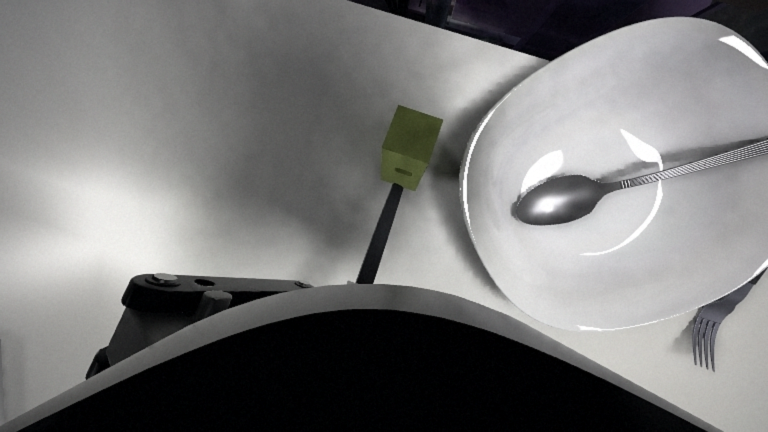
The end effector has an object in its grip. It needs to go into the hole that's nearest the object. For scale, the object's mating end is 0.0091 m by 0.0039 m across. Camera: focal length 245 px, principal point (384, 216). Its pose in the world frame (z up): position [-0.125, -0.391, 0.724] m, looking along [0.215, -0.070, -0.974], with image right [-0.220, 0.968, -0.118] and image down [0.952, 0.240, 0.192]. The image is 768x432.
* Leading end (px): (398, 184)
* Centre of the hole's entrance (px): (403, 171)
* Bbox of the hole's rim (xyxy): [394, 167, 412, 176]
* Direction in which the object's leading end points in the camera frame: [0.32, -0.90, 0.30]
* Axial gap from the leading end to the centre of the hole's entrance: 11 mm
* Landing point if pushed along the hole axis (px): (403, 171)
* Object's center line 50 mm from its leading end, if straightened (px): (375, 249)

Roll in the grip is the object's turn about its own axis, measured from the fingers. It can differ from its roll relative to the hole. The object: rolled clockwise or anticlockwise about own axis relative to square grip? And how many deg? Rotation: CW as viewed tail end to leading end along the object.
Unclear from this view: somewhere between 33.0° clockwise and 5.0° anticlockwise. A closer look or another angle would help.

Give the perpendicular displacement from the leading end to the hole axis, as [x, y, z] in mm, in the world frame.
[0.0, 0.1, 0.1]

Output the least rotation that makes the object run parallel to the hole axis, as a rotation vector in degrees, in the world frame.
[1, 5, 0]

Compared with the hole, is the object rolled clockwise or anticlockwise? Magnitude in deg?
Hard to tell from this view: probably between 27.0° clockwise and 10.0° anticlockwise. A closer look or another angle would help.

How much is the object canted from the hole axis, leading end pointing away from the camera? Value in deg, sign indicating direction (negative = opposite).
5.5

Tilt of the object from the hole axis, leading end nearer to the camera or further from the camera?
Further

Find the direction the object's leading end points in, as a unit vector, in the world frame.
[-0.86, 0.08, -0.51]
